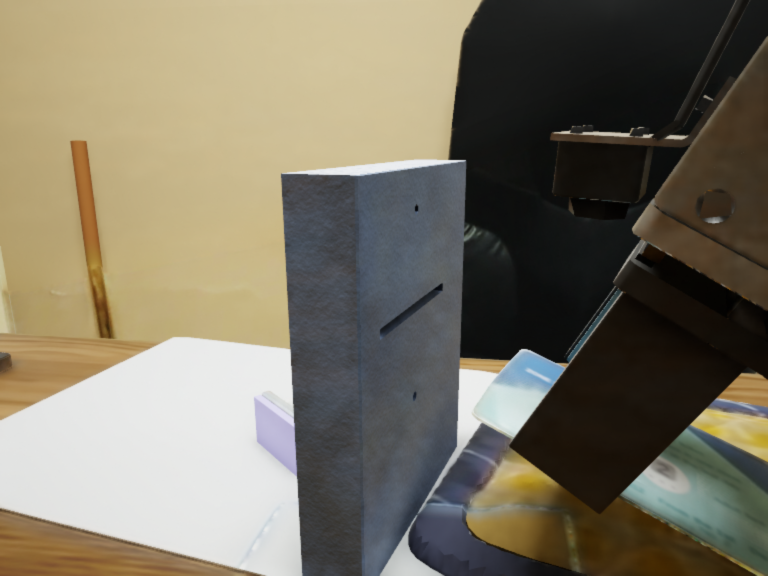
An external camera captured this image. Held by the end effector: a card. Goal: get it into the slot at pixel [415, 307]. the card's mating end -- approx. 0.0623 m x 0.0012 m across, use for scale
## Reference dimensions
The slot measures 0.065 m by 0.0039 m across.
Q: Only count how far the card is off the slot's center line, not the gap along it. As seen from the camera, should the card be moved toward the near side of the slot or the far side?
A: near
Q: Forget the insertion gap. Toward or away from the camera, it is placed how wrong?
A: Too far away from the camera
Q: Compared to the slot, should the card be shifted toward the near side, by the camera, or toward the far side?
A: Toward the near side, 8.3 mm.
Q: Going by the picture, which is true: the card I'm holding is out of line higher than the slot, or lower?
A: lower
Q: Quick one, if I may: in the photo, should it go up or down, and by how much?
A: Up, 20.7 mm
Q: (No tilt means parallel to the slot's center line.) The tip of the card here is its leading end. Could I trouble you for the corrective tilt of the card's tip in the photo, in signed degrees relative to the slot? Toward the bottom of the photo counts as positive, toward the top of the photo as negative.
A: +18.1°
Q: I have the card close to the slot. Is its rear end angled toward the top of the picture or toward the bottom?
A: Bottom
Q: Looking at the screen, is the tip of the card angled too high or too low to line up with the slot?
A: Too high
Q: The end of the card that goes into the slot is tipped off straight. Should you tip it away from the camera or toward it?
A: away
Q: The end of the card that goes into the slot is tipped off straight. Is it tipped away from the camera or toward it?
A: toward
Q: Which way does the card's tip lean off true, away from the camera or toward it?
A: Toward
